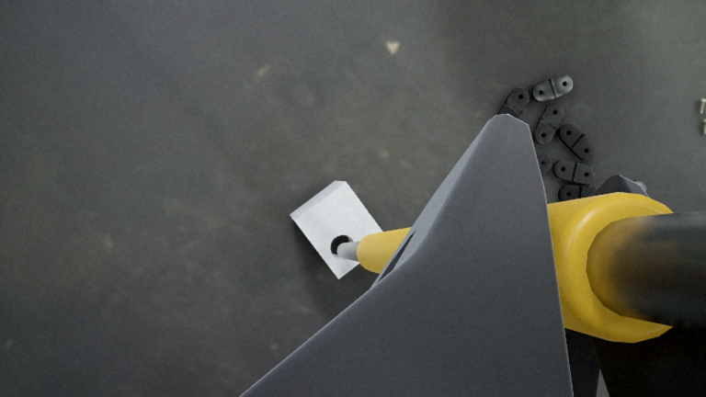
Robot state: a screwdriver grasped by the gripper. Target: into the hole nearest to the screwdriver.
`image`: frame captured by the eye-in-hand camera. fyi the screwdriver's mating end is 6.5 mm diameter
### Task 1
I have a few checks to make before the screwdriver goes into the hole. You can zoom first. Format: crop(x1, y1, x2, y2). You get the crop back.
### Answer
crop(290, 200, 390, 300)
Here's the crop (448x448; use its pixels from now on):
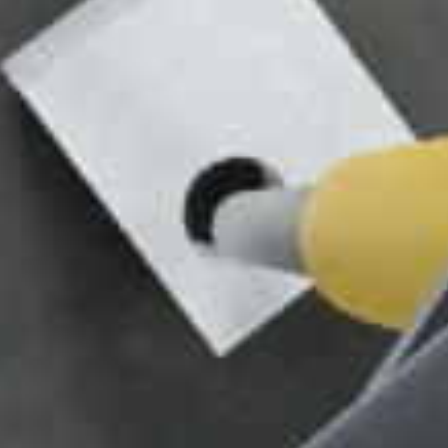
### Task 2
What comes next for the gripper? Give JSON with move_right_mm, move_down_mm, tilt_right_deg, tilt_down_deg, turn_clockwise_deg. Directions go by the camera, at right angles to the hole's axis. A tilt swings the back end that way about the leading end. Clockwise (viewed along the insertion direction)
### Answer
{"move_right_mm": 0.2, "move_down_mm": -0.5, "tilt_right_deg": 3, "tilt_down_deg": 7, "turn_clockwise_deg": 0}
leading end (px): [246, 227]
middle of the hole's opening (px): [237, 212]
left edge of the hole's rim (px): [181, 213]
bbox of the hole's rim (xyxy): [183, 156, 292, 267]
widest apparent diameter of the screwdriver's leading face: 72 px
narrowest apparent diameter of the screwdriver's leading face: 69 px
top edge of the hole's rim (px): [237, 155]
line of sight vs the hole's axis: 10 degrees
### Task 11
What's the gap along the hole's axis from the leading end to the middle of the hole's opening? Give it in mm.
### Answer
Unclear when looking along the axis: probably 0 to 24 mm. A side view would help.
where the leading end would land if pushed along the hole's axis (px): [235, 217]
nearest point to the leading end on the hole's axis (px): [249, 222]
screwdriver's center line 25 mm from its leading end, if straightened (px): [286, 264]
